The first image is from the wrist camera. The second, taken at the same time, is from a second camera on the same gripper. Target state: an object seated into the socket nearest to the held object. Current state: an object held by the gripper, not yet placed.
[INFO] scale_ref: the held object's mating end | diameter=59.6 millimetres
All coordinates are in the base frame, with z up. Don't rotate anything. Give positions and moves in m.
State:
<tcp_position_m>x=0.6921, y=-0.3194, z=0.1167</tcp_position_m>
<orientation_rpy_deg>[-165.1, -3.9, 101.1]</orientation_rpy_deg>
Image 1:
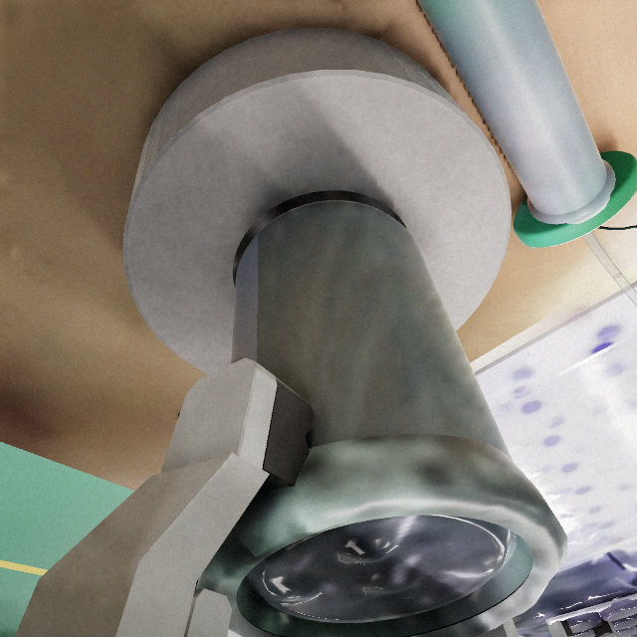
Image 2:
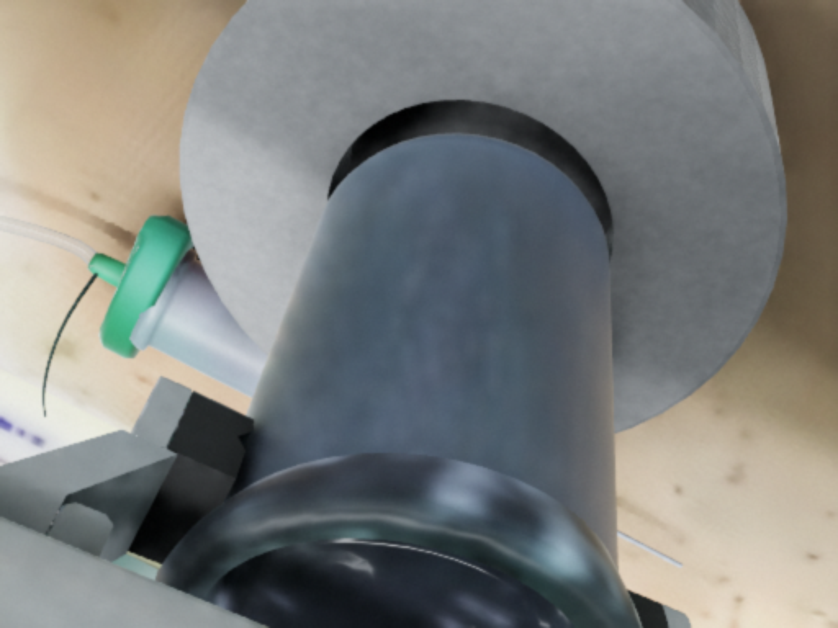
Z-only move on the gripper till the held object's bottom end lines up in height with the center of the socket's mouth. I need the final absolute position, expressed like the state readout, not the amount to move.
x=0.6921, y=-0.3194, z=0.1107
